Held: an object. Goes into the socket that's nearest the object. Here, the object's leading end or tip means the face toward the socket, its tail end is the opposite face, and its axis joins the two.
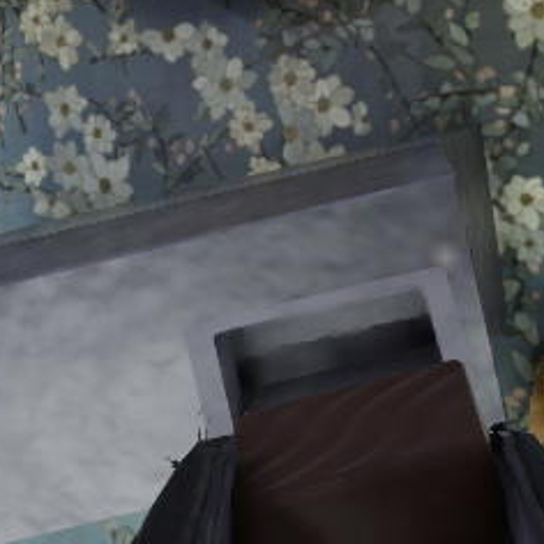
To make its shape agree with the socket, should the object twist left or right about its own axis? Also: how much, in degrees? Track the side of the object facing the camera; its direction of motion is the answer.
Right, 3°

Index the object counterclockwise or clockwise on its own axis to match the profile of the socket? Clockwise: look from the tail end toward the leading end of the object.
Clockwise
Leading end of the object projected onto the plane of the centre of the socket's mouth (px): (351, 341)
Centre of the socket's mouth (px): (329, 359)

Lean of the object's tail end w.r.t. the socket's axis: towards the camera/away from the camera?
Towards

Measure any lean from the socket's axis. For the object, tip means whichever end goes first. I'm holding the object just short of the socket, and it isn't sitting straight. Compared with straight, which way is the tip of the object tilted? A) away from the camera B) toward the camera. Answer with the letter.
A
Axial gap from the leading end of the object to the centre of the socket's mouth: 23.4 mm

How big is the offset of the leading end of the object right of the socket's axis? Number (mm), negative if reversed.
+4.0
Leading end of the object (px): (362, 428)
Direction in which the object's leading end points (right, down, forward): [0.02, -0.14, 0.99]
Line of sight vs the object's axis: 32°

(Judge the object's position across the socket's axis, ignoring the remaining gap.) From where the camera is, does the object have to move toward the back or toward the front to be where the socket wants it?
back

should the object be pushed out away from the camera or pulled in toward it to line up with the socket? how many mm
pushed out away from the camera, 3.0 mm

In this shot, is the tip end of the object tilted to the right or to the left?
It's tilted to the right.

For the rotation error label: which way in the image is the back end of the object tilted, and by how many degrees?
Left, 3°

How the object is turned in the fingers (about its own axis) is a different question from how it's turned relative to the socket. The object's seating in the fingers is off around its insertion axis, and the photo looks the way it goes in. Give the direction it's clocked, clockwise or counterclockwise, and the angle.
counterclockwise, 14°

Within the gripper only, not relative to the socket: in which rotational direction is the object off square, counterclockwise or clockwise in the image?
Counterclockwise
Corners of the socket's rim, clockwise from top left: (206, 334), (427, 282), (450, 383), (236, 434)
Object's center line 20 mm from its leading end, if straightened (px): (375, 538)
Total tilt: 5°
